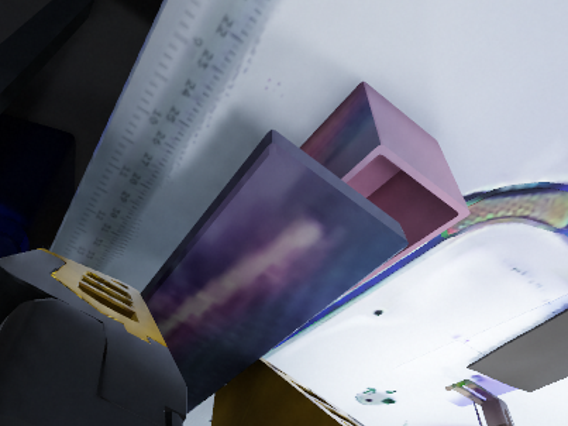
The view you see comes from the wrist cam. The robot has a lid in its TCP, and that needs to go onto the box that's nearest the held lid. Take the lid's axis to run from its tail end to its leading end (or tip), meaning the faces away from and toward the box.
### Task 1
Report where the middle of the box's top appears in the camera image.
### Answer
[294, 280]

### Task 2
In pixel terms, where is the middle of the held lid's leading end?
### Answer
[207, 311]

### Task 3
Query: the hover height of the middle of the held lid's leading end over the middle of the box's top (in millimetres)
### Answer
23.5 mm

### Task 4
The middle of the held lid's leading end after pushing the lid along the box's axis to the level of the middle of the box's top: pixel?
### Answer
[216, 253]

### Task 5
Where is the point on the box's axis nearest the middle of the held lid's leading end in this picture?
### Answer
[296, 340]

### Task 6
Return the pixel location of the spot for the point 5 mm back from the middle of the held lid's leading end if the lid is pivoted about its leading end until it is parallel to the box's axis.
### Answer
[205, 325]

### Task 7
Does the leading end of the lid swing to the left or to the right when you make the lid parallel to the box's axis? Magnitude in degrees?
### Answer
right, 1°

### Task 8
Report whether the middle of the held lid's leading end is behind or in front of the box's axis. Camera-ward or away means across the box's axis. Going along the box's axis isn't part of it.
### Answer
in front

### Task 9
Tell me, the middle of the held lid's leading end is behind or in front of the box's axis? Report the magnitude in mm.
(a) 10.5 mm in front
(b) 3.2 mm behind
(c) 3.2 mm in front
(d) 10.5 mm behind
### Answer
a

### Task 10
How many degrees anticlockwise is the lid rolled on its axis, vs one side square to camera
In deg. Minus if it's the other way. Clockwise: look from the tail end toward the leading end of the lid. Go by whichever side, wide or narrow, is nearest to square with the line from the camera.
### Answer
-28

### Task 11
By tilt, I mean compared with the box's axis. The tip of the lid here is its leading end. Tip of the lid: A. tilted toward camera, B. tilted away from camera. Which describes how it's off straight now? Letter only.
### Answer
B

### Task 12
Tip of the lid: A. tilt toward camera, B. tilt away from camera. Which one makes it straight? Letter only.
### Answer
A
